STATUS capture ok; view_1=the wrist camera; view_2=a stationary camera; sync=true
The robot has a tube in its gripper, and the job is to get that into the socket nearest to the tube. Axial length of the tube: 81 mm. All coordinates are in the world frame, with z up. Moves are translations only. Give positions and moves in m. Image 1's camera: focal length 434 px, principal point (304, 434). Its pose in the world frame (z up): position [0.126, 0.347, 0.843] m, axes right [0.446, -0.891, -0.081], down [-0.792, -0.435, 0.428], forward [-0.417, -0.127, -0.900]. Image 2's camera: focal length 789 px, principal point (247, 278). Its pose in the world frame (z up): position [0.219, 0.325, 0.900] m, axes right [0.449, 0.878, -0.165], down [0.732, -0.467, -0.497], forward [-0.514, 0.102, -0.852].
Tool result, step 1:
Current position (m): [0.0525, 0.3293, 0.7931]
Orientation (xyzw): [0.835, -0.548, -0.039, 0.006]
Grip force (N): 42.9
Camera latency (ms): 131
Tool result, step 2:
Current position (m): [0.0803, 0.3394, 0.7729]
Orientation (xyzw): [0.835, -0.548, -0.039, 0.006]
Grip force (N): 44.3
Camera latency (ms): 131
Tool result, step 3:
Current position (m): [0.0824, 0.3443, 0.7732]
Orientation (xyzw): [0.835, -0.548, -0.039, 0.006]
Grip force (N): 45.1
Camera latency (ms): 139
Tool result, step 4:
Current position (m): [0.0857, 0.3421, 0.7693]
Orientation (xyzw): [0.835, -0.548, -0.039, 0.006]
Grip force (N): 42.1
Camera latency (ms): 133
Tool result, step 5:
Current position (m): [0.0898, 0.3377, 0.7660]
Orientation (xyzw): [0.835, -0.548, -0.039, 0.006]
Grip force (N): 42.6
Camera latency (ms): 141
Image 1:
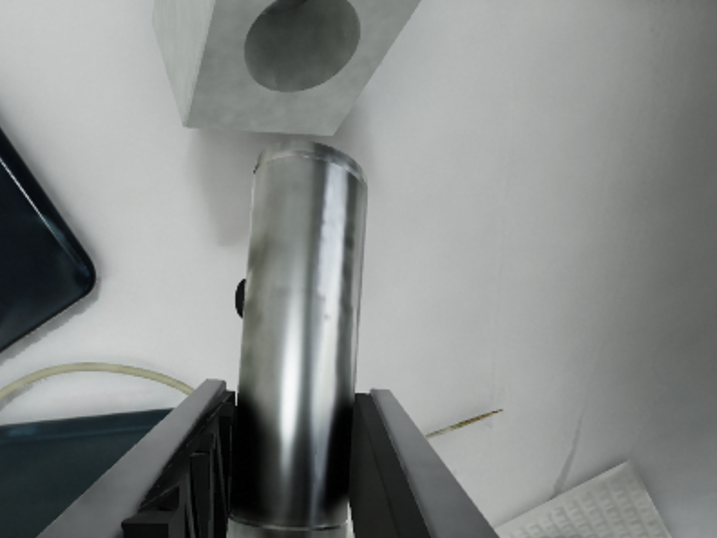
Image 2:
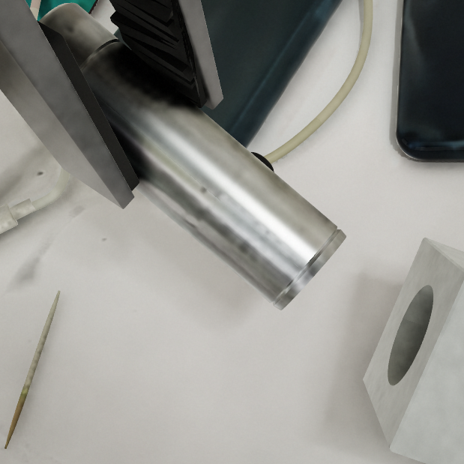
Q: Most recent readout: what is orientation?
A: [0.835, -0.548, -0.039, 0.006]
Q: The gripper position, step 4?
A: [0.0857, 0.3421, 0.7693]
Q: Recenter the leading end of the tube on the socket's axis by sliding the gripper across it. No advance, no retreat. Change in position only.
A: [0.0033, -0.0043, -0.0020]
